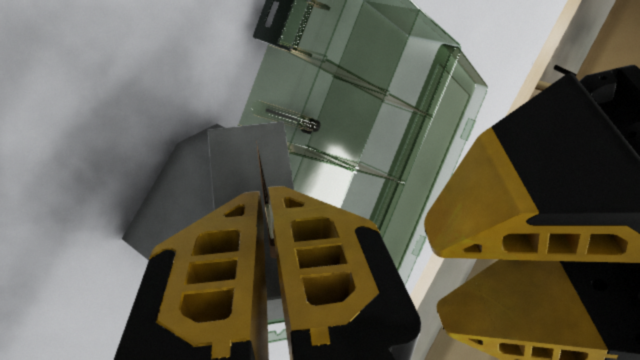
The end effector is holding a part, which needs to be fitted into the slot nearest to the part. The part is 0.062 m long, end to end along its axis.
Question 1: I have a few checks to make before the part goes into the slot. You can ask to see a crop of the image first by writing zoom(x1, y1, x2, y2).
zoom(90, 40, 400, 350)
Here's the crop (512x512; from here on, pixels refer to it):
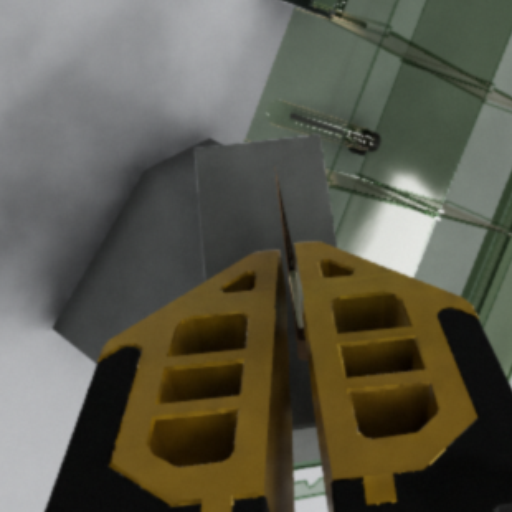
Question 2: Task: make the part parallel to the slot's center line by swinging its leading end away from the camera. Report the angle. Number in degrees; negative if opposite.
-14
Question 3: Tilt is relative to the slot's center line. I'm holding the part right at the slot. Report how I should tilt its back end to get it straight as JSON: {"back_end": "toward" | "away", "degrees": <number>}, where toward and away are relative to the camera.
{"back_end": "away", "degrees": 14}
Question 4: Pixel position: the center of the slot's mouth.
(293, 255)
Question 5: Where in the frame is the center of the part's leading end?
(289, 239)
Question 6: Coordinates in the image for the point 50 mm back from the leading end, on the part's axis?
(279, 170)
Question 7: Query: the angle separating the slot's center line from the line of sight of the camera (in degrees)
26°
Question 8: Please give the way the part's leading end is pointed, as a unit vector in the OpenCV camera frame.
[-0.07, 0.24, 0.97]
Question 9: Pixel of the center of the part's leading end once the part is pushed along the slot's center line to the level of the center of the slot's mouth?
(291, 255)
